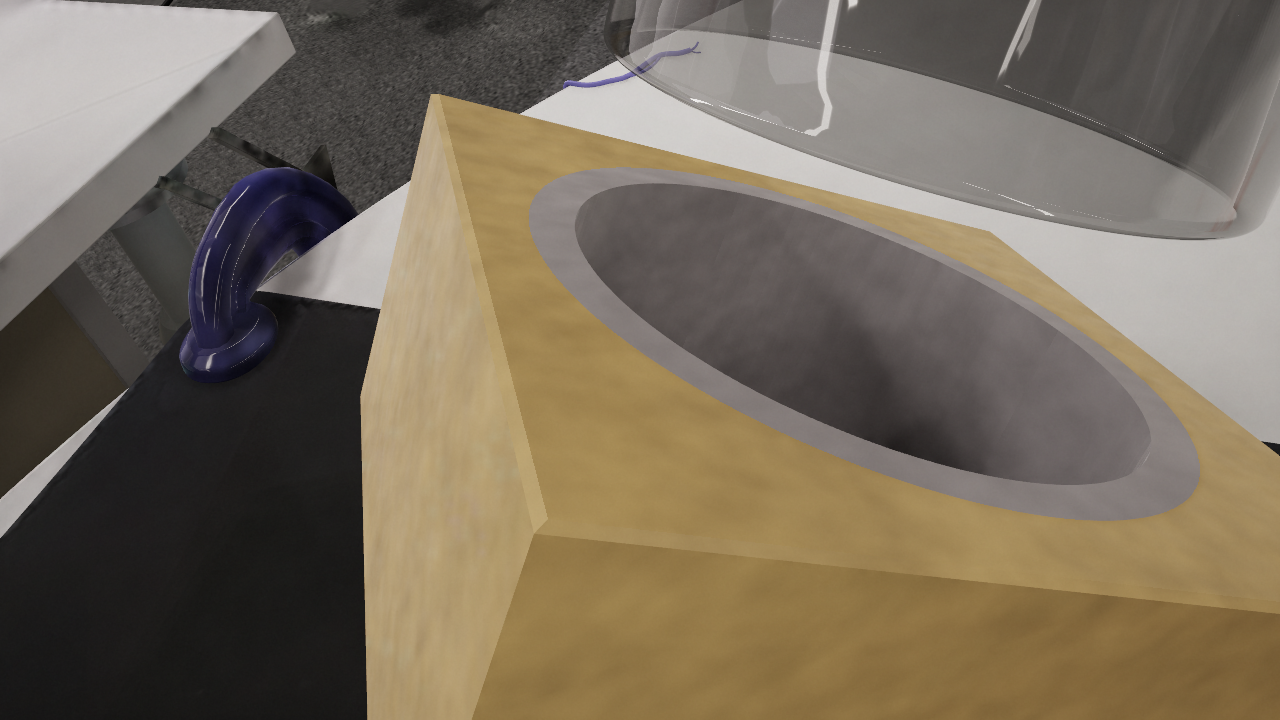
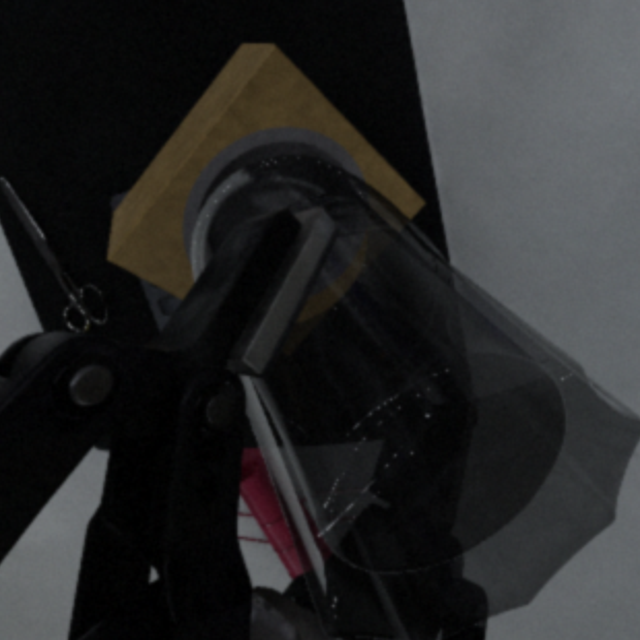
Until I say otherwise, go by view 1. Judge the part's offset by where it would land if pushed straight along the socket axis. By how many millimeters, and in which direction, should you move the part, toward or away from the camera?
5 mm away from the camera
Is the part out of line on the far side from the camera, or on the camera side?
On the camera side, 5 mm.
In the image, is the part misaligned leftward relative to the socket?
Yes
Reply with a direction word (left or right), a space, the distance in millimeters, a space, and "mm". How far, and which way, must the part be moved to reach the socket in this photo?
right 3 mm
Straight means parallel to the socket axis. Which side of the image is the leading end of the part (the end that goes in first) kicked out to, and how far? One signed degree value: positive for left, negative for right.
-5°
